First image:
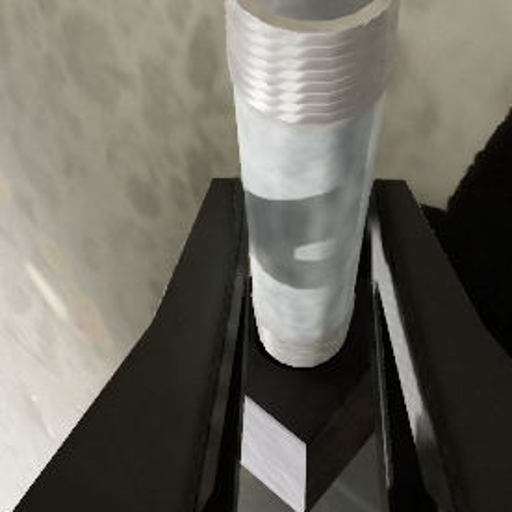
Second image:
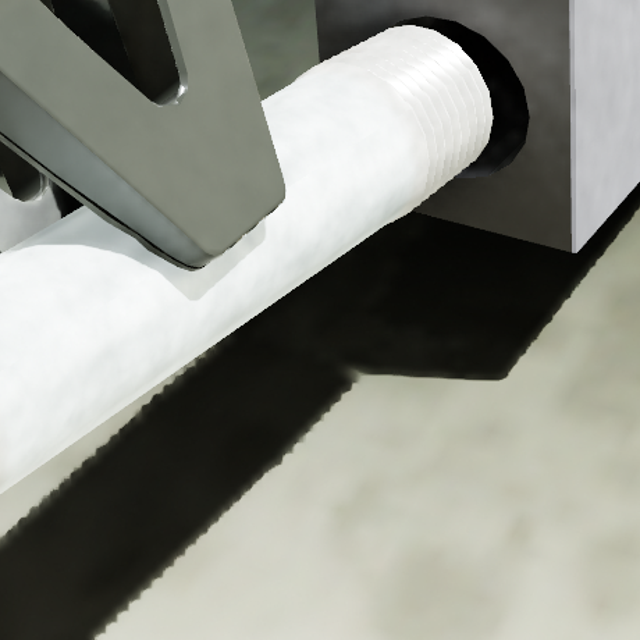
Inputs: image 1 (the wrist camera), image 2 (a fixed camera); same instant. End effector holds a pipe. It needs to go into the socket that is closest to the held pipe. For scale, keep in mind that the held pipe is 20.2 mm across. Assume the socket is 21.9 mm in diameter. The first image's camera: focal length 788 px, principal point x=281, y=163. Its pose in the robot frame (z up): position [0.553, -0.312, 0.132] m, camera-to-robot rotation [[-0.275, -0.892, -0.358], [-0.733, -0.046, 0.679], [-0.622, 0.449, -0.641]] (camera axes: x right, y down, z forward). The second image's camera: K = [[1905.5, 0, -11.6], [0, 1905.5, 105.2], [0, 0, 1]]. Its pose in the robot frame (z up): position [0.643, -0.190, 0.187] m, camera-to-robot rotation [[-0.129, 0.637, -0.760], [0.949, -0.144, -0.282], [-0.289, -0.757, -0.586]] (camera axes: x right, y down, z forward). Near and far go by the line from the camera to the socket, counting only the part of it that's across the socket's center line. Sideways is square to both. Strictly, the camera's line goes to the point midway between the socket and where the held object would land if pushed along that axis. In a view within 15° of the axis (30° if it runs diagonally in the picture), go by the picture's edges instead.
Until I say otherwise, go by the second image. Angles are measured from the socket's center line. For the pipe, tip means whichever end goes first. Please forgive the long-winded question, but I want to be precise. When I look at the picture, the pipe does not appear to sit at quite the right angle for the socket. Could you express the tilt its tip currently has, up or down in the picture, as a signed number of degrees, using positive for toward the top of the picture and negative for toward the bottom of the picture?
-6°
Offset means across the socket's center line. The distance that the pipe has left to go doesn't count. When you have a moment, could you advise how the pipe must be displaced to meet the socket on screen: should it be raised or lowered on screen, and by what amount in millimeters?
Lowered, 1.7 mm
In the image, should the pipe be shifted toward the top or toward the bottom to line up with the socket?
Toward the bottom
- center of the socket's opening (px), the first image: x=300, y=322
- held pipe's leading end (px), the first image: x=302, y=323
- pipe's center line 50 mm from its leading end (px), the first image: x=306, y=202
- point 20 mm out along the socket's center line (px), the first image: x=300, y=273
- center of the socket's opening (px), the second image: x=444, y=98
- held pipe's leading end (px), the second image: x=422, y=99
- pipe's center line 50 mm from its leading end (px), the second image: x=155, y=270
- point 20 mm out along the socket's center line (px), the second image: x=360, y=176
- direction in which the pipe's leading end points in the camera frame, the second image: [0.70, -0.36, 0.62]
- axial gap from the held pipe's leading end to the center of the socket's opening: 2.8 mm
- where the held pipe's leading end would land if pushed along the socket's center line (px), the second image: x=434, y=89
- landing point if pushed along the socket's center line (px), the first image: x=302, y=329
